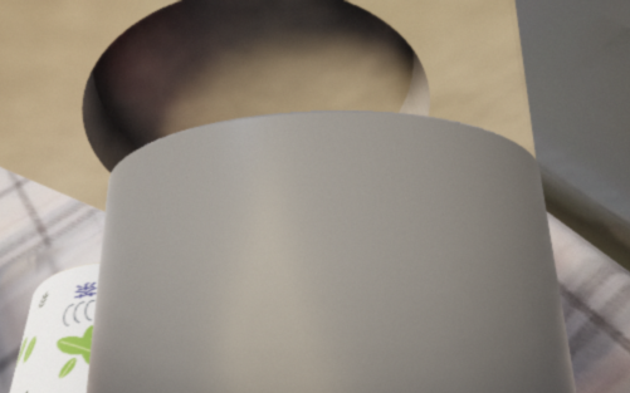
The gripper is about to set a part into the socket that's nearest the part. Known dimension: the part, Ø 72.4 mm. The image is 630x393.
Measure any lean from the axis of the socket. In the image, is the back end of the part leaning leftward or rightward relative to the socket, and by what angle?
Leftward, 7°
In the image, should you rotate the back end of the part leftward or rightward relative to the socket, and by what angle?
Rightward, 7°
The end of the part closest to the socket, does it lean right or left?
It leans right.
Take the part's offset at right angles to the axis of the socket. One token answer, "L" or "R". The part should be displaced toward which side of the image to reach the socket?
L
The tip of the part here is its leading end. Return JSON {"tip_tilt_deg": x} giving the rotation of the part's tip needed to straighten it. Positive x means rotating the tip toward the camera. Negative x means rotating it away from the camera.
{"tip_tilt_deg": -15}
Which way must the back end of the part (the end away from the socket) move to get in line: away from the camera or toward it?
Toward it
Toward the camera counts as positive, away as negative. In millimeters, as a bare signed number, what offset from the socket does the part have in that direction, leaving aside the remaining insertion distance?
6
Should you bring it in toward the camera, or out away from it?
Out away from it
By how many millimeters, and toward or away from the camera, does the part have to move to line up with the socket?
6 mm away from the camera.
